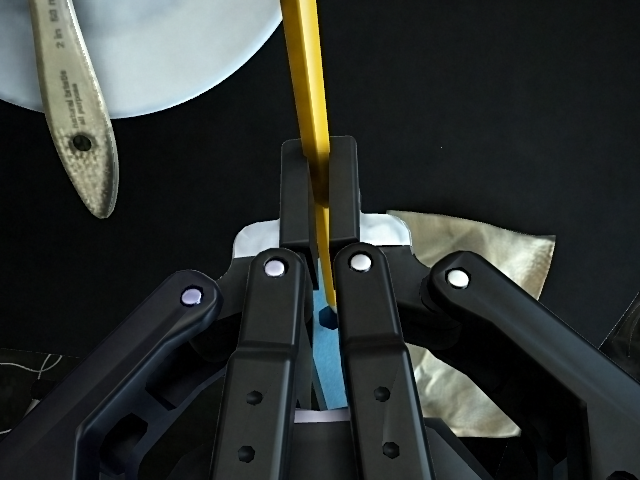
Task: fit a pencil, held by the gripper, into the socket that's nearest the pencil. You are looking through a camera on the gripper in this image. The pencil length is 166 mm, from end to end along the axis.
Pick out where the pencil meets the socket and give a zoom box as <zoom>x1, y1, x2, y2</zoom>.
<zoom>300, 280, 400, 380</zoom>
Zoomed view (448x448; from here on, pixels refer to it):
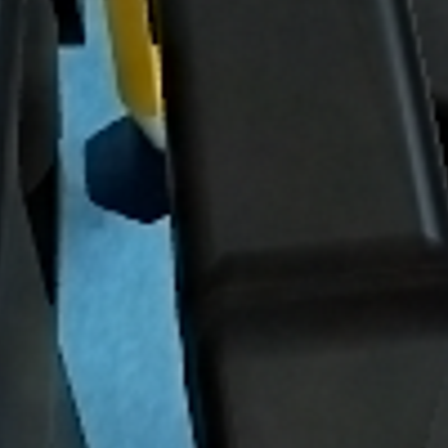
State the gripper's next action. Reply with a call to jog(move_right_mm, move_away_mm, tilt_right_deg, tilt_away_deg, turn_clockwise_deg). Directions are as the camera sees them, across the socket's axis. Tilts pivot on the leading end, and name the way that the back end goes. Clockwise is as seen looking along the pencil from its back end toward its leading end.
jog(-2.2, 0.1, 4, 1, 0)
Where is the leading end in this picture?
[165, 153]
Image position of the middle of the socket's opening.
[142, 166]
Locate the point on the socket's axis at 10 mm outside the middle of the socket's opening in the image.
[142, 115]
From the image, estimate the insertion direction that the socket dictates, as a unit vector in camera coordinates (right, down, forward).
[0.02, 0.60, 0.80]
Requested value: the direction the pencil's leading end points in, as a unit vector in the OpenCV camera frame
[0.09, 0.59, 0.81]
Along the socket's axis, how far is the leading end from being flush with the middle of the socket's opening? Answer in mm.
2.8 mm
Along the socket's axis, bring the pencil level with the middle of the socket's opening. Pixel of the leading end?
[165, 167]
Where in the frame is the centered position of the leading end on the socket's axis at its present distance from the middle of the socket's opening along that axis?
[142, 152]
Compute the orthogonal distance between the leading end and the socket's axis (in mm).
2.2 mm
